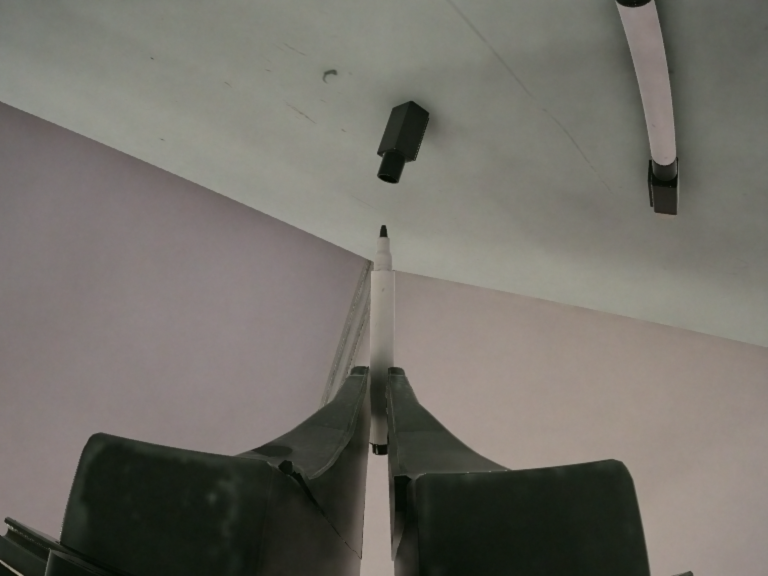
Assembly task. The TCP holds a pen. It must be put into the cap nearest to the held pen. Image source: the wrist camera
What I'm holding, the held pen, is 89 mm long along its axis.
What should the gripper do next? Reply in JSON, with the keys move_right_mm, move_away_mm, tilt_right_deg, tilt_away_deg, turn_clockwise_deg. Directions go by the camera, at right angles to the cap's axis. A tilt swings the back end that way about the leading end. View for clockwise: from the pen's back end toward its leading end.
{"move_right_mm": -4.0, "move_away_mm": -1.8, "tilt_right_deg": -16, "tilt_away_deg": 2, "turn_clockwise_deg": 0}

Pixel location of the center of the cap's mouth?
(387, 178)

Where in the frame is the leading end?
(383, 225)

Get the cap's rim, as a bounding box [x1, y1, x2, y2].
[378, 174, 396, 183]

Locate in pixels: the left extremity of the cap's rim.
(378, 176)

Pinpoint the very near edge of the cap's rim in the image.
(388, 175)

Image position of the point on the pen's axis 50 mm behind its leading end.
(382, 355)

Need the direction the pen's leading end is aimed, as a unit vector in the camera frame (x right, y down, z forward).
[0.01, -1.00, 0.08]

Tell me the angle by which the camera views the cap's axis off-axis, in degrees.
70°

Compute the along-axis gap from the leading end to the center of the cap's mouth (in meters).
0.0180 m

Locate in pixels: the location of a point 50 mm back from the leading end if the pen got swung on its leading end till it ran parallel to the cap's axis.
(345, 349)

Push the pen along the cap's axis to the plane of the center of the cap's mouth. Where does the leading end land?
(396, 183)

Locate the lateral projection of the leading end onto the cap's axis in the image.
(374, 221)
